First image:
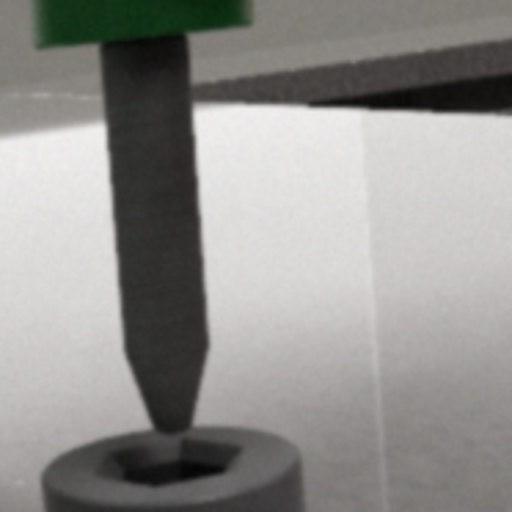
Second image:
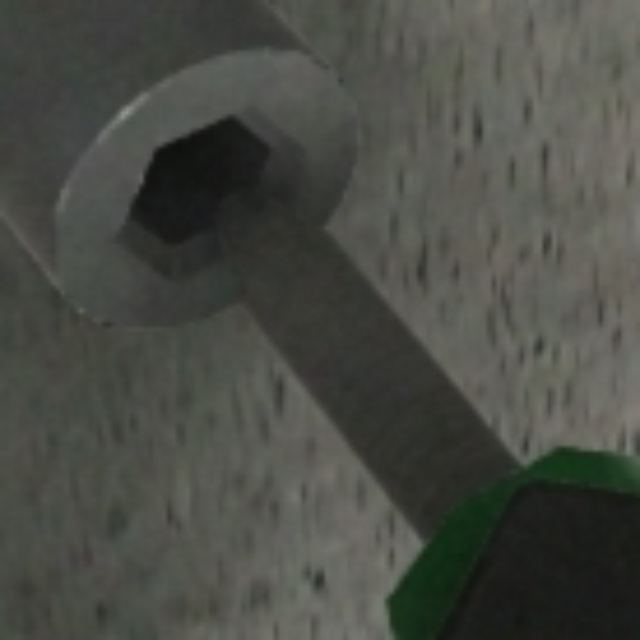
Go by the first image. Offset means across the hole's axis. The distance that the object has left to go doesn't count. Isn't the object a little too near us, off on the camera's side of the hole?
Yes
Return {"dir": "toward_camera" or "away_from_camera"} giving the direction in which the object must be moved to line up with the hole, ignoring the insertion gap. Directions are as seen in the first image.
{"dir": "away_from_camera"}
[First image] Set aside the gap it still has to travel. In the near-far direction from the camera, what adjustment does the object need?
Move it farther from the camera.
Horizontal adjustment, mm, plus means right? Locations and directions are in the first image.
-0.6 mm
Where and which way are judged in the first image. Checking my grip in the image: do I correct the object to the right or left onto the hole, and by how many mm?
Left, 0.6 mm
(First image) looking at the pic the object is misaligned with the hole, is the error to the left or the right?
to the right
